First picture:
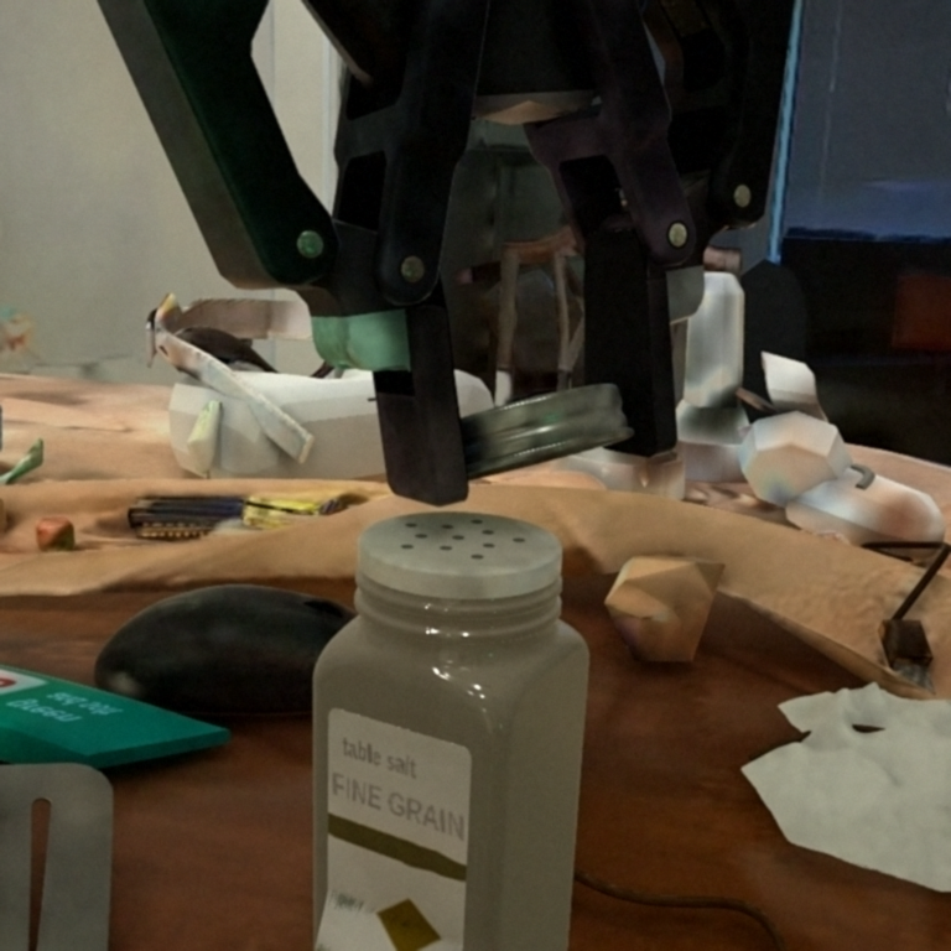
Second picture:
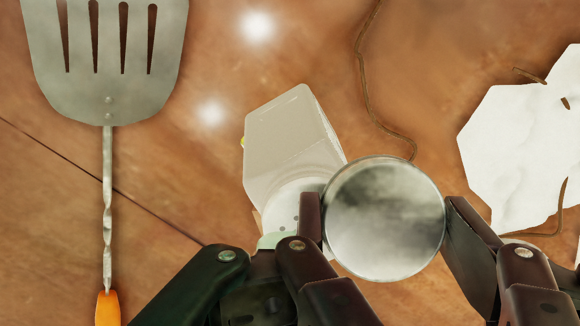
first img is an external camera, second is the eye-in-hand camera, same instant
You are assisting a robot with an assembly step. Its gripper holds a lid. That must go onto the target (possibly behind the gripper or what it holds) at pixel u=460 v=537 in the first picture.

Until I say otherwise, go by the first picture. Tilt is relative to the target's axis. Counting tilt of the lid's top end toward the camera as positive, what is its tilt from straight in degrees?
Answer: -16°
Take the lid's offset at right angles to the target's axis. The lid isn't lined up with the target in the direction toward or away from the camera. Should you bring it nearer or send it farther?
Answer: Nearer
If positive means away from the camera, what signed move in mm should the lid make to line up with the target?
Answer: -22 mm
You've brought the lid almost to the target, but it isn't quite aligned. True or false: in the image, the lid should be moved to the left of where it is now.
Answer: True
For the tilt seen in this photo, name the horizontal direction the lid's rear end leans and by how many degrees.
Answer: Left, 17°
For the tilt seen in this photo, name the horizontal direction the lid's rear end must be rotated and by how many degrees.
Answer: Right, 17°
